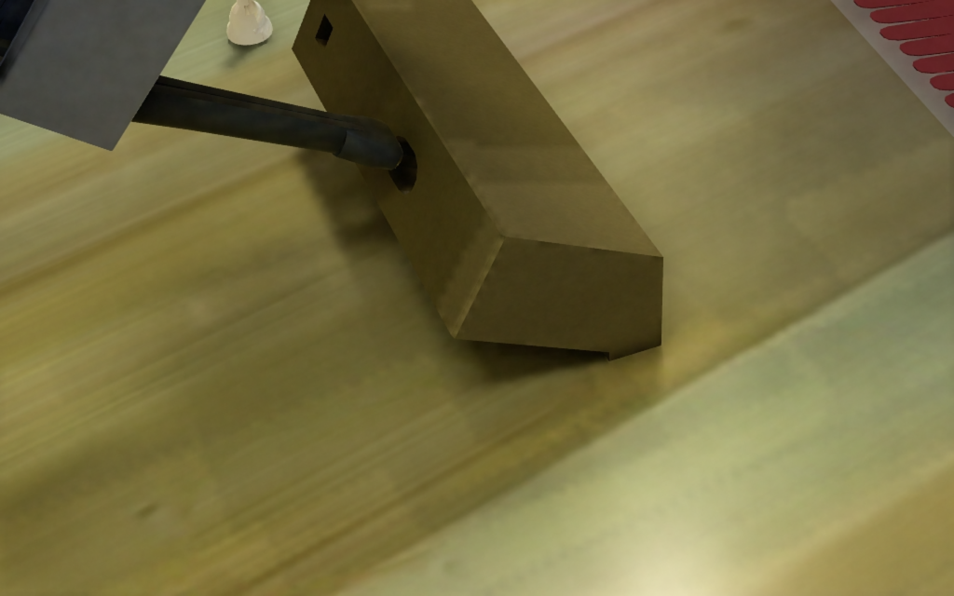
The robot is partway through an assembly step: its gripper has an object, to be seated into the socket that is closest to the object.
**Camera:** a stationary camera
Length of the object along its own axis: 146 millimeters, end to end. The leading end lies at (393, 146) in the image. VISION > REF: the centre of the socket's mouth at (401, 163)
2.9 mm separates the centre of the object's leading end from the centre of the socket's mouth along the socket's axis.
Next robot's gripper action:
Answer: Move the object 3 mm down in the image and 1 mm away from the camera. Then slide it straight in.
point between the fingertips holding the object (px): (40, 88)
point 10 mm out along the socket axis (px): (358, 157)
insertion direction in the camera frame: [0.84, 0.09, 0.53]
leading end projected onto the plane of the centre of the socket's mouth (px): (405, 148)
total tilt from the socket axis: 1°
